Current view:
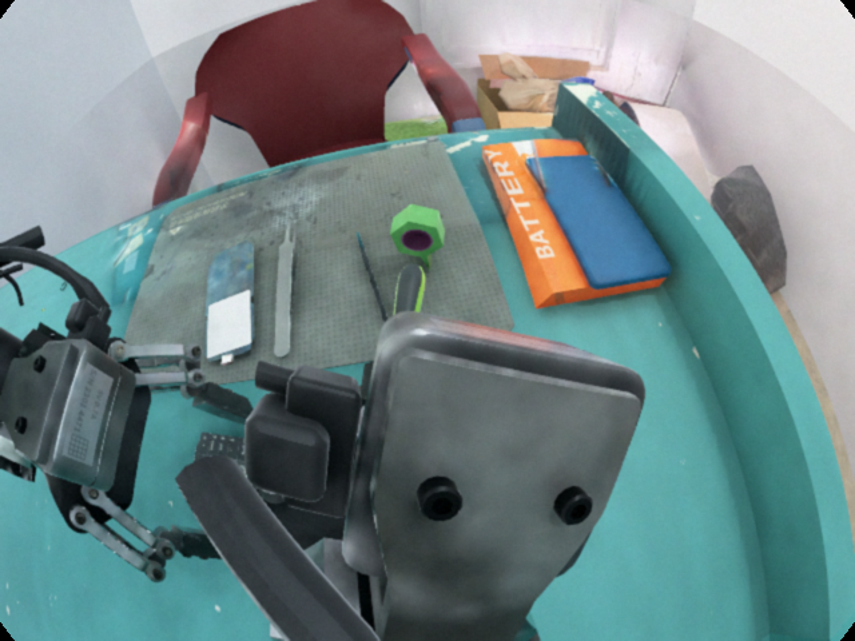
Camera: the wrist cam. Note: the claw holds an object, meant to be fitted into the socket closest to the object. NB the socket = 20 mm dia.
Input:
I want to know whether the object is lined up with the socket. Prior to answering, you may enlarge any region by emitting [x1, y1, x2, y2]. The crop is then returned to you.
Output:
[360, 190, 500, 330]
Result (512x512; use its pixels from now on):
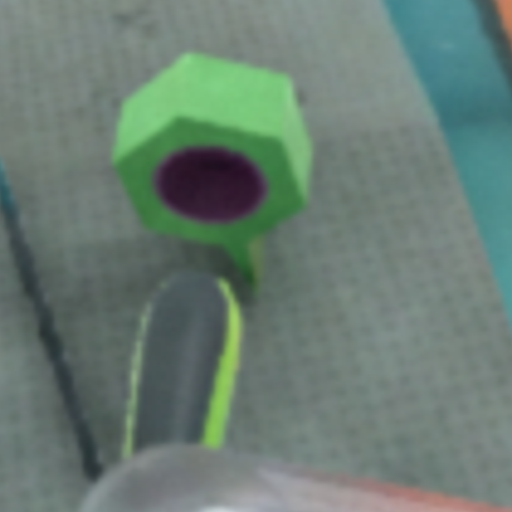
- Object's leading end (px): (197, 287)
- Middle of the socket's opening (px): (210, 185)
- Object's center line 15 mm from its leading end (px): (188, 355)
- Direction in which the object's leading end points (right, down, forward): [0.09, -0.86, 0.50]
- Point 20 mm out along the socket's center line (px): (199, 264)
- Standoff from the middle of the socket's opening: 25.5 mm
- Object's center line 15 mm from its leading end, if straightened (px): (189, 354)
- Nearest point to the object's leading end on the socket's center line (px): (196, 288)
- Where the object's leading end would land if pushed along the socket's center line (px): (210, 185)
